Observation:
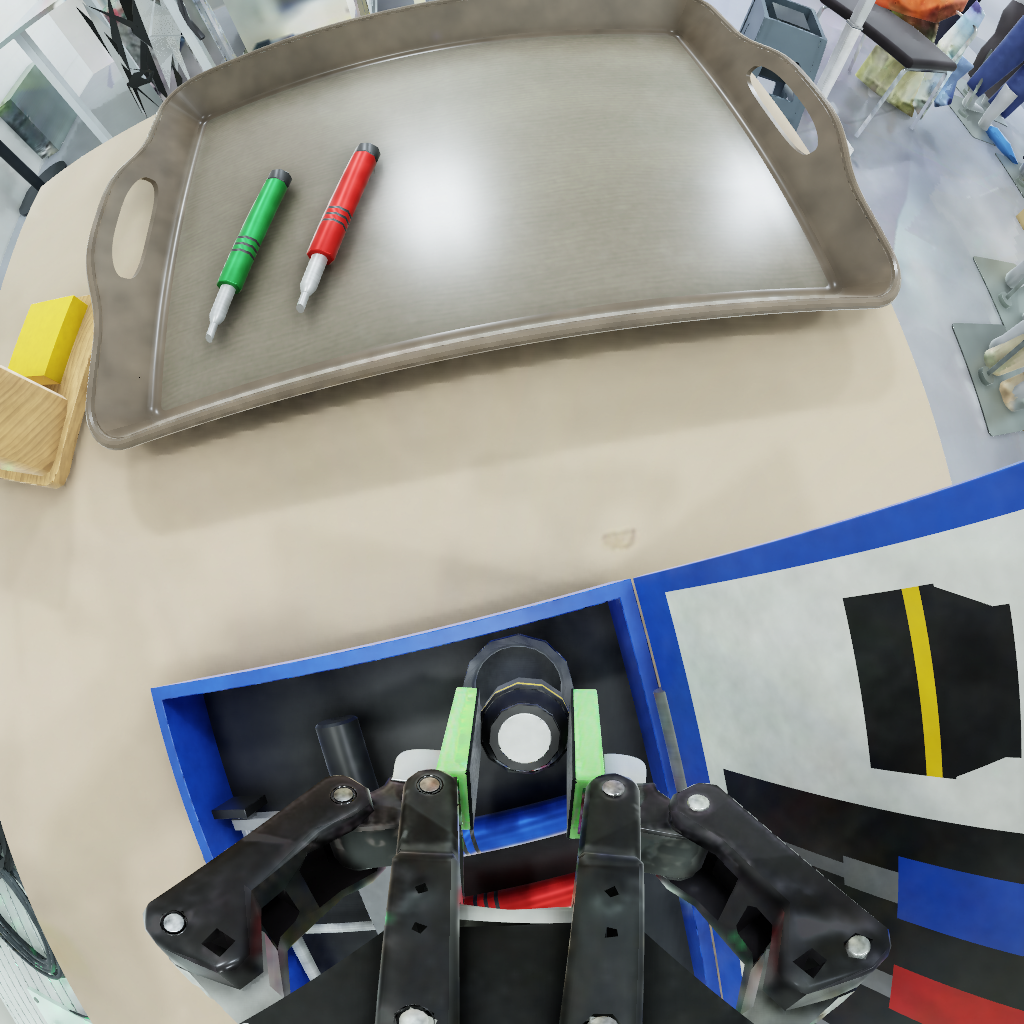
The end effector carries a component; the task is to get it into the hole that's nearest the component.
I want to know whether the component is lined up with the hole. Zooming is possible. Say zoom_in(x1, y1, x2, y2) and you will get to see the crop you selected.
zoom_in(410, 620, 620, 830)
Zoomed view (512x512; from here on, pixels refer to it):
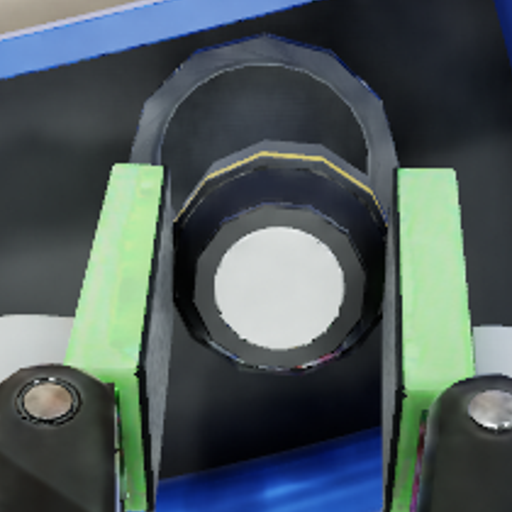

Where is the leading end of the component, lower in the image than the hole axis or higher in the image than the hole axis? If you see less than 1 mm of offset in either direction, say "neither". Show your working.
Leading end at [283, 241], hole at [263, 170]
Gap along the axis ≈ 12.4 mm
Pushed straight in, it lands at [284, 221]
Its miss has a component of 51.4 px down in the image
Scale that way ≈ 6.68 px/mm
Offset = 51.4 / 6.68 = 7.7 mm
=> lower

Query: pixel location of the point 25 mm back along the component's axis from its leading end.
[279, 290]

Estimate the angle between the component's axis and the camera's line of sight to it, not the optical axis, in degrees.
13°

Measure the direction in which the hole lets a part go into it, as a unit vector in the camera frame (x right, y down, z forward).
[0.03, 0.16, 0.99]

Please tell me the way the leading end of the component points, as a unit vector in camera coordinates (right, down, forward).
[0.05, 0.17, 0.98]

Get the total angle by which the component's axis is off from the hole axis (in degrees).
1°
